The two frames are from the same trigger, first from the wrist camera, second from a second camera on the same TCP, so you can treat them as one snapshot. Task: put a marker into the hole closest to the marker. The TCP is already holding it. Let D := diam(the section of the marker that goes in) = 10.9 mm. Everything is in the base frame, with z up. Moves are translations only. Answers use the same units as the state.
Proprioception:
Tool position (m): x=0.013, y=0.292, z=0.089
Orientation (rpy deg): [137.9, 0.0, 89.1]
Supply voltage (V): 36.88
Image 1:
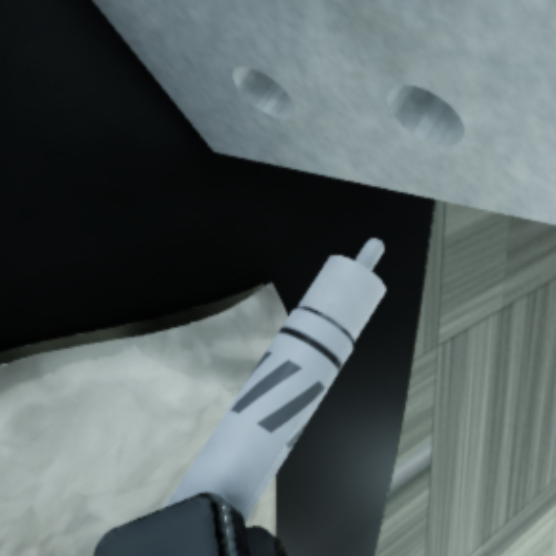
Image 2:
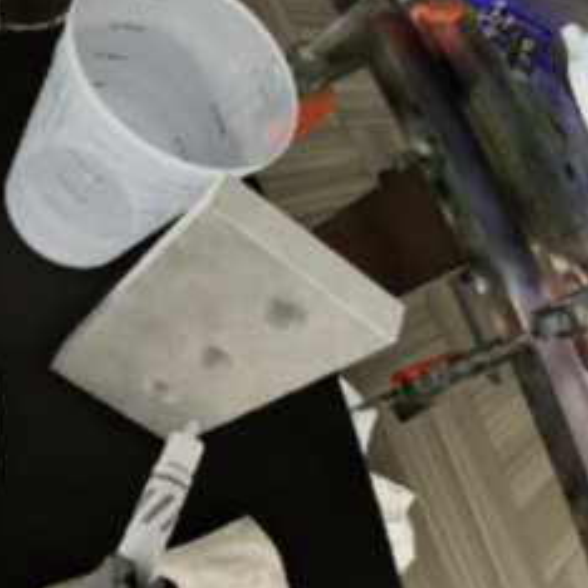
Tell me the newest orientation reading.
[137.9, 0.0, 89.1]
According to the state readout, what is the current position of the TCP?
x=0.013, y=0.292, z=0.089
